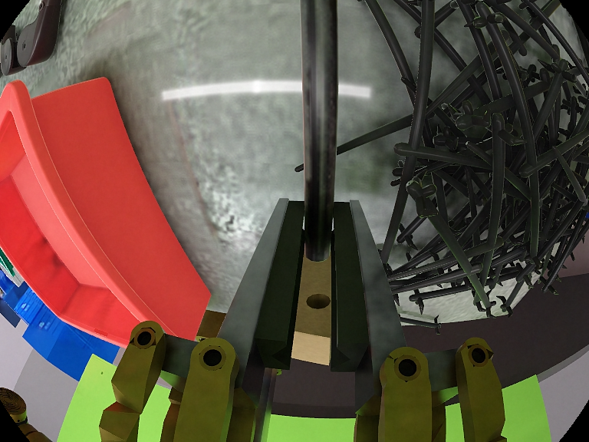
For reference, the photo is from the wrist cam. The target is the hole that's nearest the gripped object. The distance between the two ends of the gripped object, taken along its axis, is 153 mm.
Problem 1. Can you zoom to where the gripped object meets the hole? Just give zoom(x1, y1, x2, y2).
zoom(220, 180, 410, 370)
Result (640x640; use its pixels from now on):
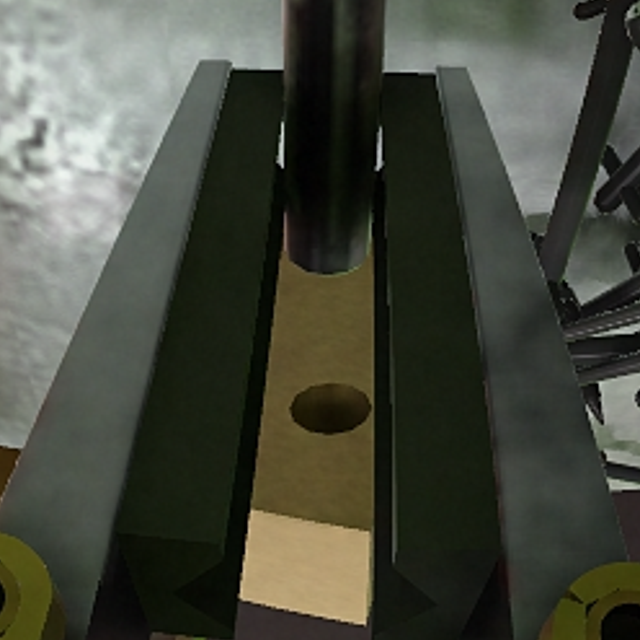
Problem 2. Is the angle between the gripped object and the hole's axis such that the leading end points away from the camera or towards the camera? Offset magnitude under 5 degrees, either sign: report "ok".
ok
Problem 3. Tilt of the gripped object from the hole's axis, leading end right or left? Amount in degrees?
4 degrees left
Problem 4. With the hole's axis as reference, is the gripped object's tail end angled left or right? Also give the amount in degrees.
4 degrees right
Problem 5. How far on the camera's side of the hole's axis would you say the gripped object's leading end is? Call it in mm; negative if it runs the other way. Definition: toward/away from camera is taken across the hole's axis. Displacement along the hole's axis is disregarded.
-4
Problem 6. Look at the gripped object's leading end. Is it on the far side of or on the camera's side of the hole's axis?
far side
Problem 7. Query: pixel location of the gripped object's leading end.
[326, 257]
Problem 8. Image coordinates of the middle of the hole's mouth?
[330, 408]
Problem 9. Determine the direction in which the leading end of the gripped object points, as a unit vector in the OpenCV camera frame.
[0.03, 0.81, 0.58]
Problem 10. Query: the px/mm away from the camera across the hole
4.5
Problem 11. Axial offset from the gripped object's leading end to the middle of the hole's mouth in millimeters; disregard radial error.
34 mm
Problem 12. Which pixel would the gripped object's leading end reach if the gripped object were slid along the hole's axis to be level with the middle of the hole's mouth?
[332, 391]
